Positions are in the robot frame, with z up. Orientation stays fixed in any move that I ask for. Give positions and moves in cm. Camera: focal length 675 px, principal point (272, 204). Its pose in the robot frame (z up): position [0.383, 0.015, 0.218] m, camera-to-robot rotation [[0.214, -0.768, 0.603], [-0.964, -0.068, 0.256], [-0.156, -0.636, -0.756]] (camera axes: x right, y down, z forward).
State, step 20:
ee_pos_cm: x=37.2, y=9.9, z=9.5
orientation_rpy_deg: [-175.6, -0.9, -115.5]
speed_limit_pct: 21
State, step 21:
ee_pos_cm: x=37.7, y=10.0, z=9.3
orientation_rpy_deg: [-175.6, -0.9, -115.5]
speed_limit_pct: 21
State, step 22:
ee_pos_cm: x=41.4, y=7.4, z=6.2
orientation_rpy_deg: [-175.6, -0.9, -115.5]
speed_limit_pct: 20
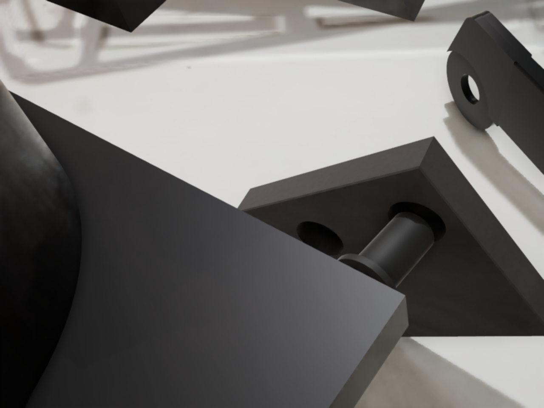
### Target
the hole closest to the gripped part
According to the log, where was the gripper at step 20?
x=37.2, y=9.9, z=9.5
